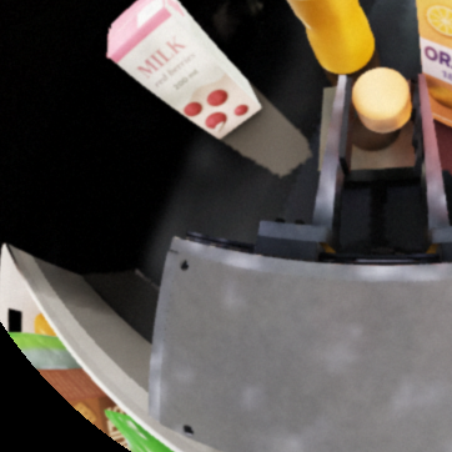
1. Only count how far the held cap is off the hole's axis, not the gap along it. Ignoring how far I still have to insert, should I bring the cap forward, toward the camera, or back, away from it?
I should bring it forward.

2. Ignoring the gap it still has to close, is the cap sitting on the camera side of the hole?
No

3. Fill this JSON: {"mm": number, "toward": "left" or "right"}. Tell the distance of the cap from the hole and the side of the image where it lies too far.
{"mm": 9.8, "toward": "right"}

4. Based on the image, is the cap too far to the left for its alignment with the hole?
No
